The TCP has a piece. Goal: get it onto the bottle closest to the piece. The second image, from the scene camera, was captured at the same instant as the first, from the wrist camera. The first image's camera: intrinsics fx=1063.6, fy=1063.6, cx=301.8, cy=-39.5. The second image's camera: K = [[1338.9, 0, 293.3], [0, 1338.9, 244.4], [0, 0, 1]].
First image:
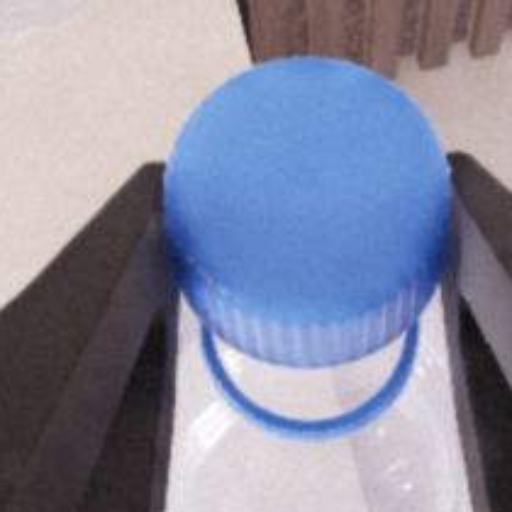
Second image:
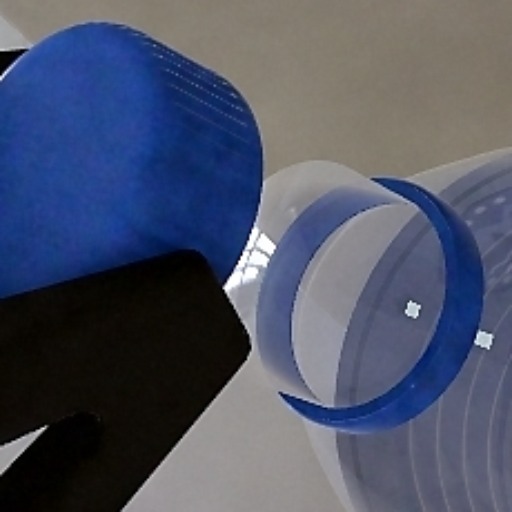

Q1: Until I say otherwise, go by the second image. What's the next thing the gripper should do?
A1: It's lined up and straight, so push it straight on.
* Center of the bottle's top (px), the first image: [308, 292]
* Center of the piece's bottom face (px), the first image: [308, 228]
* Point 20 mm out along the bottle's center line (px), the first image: [307, 235]
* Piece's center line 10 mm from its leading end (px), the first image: [307, 189]
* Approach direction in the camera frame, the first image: [0.01, 0.57, 0.82]
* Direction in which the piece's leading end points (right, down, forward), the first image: [0.02, 0.60, 0.80]
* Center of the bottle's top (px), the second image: [292, 271]
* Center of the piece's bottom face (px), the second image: [145, 209]
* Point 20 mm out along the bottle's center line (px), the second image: [164, 215]
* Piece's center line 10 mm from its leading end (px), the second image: [69, 173]
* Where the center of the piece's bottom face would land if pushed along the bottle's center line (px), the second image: [292, 273]
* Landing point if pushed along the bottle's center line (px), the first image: [309, 293]
